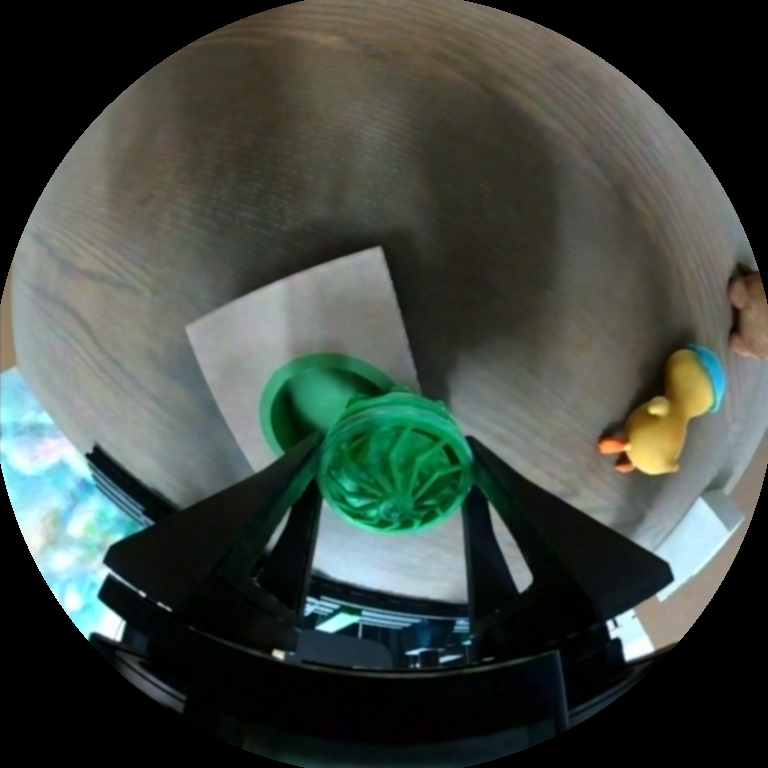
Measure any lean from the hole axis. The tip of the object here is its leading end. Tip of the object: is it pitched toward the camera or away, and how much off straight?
Away, 3°
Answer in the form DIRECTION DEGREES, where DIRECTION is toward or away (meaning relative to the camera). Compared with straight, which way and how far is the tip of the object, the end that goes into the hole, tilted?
away 3
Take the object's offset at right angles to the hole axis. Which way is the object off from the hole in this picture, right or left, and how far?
Right, 25 mm
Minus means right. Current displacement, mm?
-25 mm
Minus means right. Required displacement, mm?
25 mm
